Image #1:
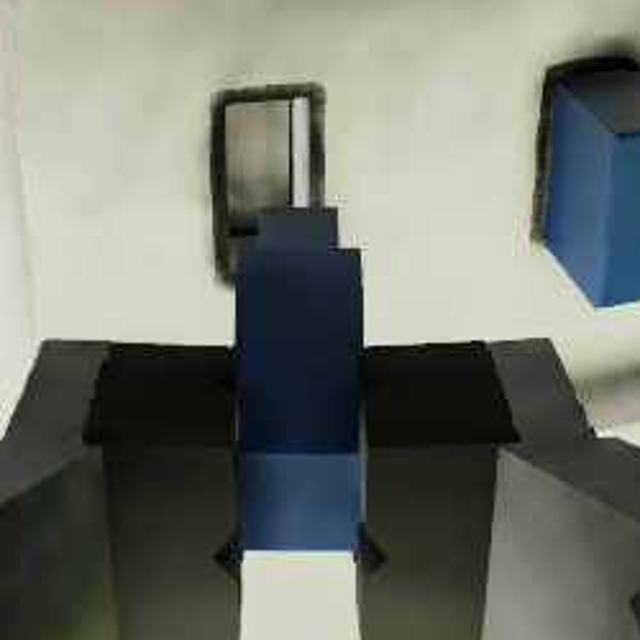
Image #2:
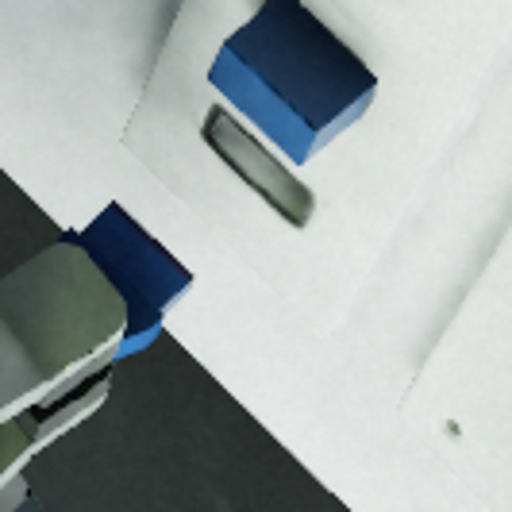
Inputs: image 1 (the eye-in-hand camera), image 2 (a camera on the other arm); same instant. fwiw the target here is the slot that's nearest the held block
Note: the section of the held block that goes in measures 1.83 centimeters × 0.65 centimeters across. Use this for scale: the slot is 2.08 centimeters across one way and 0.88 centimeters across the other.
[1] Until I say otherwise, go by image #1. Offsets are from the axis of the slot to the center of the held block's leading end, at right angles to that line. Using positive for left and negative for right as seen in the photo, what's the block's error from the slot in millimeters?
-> +1 mm

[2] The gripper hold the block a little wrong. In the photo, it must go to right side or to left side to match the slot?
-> Right side

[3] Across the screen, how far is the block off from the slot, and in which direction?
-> 1 mm to the left

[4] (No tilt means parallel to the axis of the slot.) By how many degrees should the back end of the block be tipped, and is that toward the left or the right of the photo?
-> 11°, toward the right.

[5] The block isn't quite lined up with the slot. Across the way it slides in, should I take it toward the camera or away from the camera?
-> away

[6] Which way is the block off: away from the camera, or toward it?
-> toward
